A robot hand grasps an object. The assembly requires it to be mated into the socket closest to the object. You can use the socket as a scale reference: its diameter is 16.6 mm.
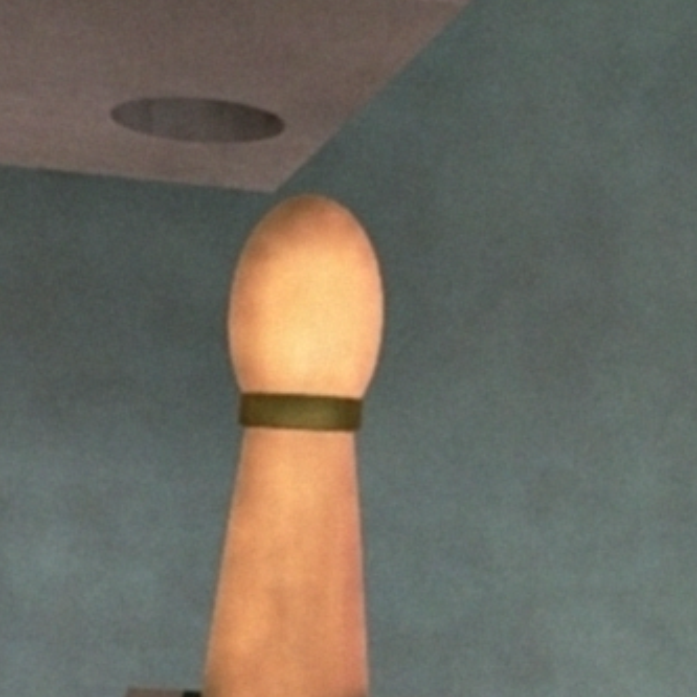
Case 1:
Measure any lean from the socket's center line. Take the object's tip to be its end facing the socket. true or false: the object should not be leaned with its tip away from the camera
false

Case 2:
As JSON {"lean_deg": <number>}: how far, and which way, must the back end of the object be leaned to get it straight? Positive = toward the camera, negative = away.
{"lean_deg": 4}

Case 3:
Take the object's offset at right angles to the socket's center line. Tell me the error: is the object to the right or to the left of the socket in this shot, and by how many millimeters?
To the right, 11 millimeters

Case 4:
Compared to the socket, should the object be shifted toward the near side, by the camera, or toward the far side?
Toward the far side, 7 mm.

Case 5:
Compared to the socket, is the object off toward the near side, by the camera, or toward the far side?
Toward the near side, 7 mm.

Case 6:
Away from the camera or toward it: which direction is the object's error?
Toward the camera.
